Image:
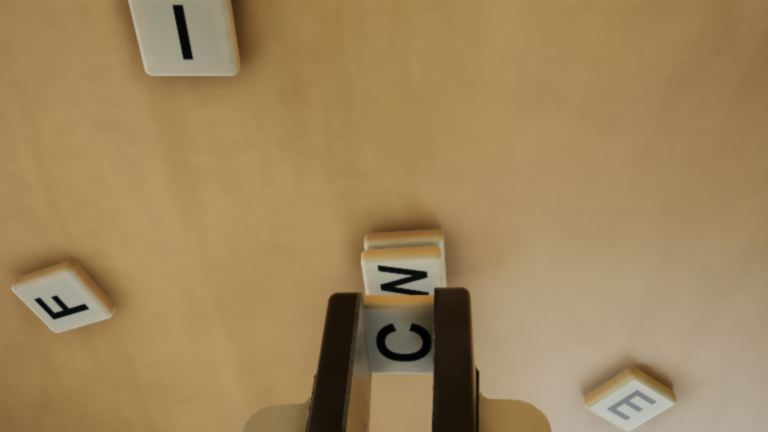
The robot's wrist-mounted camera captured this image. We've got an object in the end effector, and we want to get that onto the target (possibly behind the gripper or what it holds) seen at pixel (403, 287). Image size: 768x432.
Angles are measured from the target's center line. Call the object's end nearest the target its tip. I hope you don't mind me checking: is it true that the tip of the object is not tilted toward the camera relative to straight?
Yes

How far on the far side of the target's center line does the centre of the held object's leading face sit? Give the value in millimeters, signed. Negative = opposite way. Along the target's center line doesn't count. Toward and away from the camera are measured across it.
-4.6

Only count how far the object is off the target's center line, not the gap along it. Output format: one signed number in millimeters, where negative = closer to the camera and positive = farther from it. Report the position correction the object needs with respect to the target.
4.6

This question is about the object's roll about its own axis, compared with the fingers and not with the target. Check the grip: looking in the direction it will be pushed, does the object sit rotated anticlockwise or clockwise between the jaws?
It sits rotated clockwise between the jaws.

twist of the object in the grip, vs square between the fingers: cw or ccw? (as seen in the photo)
cw

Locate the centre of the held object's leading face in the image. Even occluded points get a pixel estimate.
[404, 329]

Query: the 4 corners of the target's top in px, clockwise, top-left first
[359, 259], [441, 255], [445, 313], [368, 316]

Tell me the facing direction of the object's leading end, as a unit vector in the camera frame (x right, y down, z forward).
[0.07, -0.47, 0.88]

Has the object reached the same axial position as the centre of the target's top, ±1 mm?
No

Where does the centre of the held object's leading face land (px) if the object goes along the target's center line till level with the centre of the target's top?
[404, 273]
